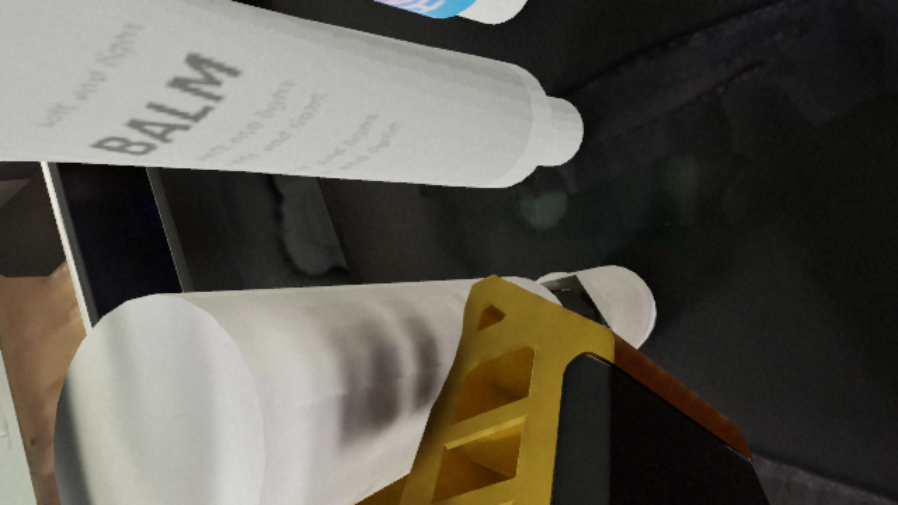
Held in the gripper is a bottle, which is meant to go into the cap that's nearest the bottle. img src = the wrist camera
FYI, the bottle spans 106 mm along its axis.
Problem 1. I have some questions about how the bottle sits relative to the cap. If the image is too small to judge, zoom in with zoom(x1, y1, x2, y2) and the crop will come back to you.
zoom(270, 170, 600, 500)
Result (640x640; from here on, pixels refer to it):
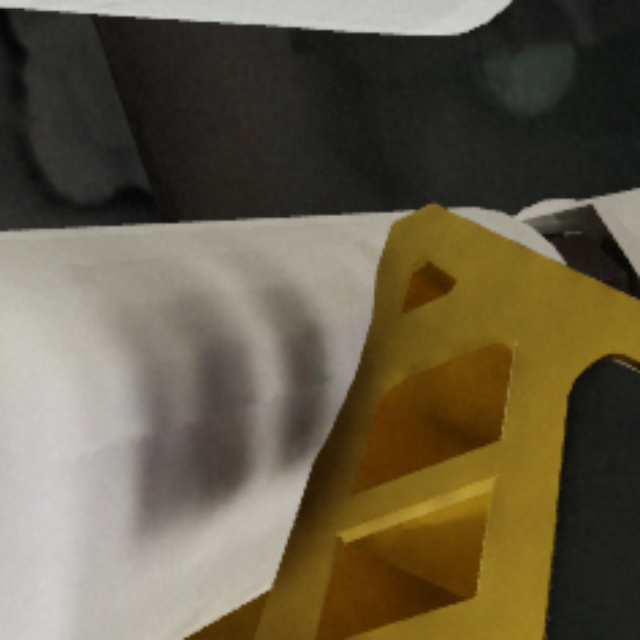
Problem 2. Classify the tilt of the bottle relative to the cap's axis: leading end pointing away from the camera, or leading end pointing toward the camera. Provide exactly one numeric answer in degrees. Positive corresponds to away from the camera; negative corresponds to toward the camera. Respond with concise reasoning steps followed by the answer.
If it were straight, the bottle would be seen about 32° from end-on
It's seen about 23° from end-on
Its back end leans 32 - 23 = 9° toward the camera, so its leading end points away from the camera
Answer: 9
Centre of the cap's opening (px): [569, 302]
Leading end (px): [560, 305]
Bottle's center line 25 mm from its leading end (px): [464, 335]
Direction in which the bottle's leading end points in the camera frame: [0.50, -0.03, 0.86]
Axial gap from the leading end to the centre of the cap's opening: 1.9 mm
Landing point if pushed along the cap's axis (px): [569, 303]
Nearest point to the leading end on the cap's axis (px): [560, 305]
